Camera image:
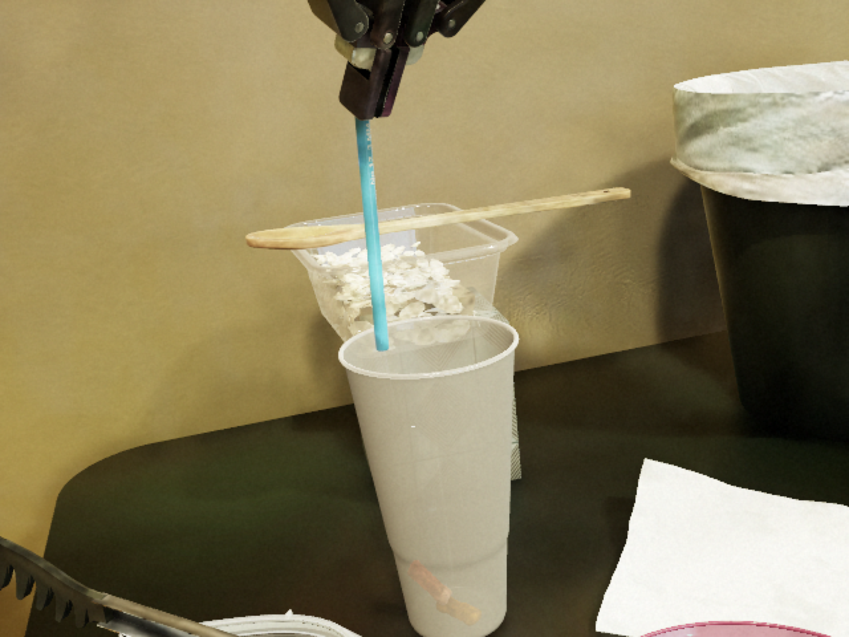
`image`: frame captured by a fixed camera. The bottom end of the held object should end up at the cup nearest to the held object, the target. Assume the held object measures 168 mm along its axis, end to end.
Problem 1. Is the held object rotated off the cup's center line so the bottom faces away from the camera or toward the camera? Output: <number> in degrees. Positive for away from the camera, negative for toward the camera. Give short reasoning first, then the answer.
If it were straight, the held object would be seen about 71° from end-on
It's seen about 73° from end-on
Its top leans 73 - 71 = 2° away from the camera, so its bottom points toward the camera
So: -2
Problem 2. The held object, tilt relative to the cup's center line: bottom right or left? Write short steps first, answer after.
Bottom at [382, 350]
50 mm back along its center line: [374, 257]
If it were straight, that would be at [371, 258]
The difference has a component of 2.9 px right
At about 1.94 px/mm, that's 2.9 / 1.94 = 1.5 mm
Its top leans asin(1.5 / 50) = 2° that way, so its bottom points left
So: Left
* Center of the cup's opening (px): [428, 342]
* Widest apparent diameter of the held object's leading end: 14 px
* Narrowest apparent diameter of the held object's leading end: 4 px
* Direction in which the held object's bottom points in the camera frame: [0.07, 0.96, 0.26]
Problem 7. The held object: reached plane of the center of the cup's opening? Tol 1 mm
No
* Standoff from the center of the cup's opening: 2.9 mm
